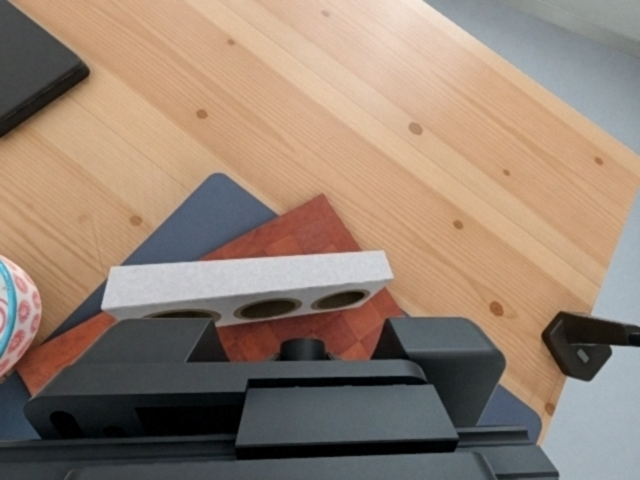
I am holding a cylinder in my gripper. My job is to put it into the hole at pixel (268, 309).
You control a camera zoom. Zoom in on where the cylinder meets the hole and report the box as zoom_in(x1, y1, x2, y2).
zoom_in(230, 200, 420, 390)
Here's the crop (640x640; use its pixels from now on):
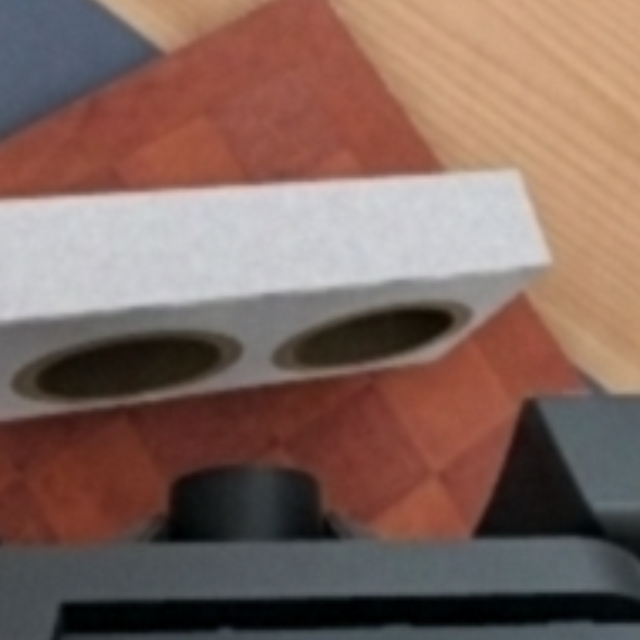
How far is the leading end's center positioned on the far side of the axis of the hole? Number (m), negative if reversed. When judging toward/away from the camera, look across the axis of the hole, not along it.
0.0084
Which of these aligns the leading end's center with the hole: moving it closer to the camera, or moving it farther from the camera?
closer
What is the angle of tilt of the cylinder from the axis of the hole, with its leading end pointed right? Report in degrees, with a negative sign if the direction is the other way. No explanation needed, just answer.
10.3
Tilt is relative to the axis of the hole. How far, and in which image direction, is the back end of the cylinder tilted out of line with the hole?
10.3° to the left
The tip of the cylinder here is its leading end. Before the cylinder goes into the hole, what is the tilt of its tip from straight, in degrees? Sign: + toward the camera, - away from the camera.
-7.9°
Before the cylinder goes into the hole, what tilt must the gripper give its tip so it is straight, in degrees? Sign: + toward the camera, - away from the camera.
+7.9°
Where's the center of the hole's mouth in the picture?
(130, 370)
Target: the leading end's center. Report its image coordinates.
(246, 487)
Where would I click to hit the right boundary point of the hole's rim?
(222, 354)
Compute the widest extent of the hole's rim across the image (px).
190 px
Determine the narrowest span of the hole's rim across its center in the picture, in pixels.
52 px
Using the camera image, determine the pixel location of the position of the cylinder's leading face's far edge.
(244, 508)
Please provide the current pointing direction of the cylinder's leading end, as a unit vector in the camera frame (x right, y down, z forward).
[-0.03, -0.78, 0.63]
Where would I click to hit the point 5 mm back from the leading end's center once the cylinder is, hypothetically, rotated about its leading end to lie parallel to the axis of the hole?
(251, 516)
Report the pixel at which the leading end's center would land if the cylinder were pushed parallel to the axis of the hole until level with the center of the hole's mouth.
(227, 365)
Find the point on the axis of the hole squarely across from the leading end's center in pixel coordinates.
(143, 501)
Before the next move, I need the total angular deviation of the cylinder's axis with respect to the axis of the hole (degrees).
12.9 degrees
